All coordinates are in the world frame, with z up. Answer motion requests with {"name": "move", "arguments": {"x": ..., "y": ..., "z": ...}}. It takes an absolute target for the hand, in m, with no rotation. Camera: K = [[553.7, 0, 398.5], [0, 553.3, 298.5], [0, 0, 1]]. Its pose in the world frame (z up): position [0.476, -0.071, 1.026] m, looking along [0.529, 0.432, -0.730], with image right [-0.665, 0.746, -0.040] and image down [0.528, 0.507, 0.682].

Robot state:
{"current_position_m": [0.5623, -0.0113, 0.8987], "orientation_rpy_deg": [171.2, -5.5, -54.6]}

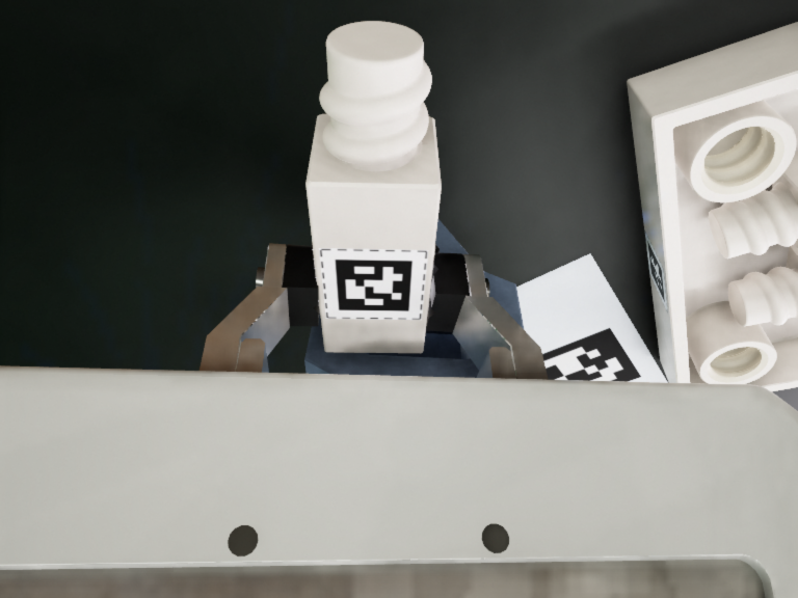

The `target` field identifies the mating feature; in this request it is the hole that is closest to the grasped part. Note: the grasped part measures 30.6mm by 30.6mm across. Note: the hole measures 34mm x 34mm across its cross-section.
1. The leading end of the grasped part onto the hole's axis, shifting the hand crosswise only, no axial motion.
{"name": "move", "arguments": {"x": 0.5532, "y": -0.0004, "z": 0.8954}}
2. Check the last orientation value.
[171.2, -5.5, -54.6]
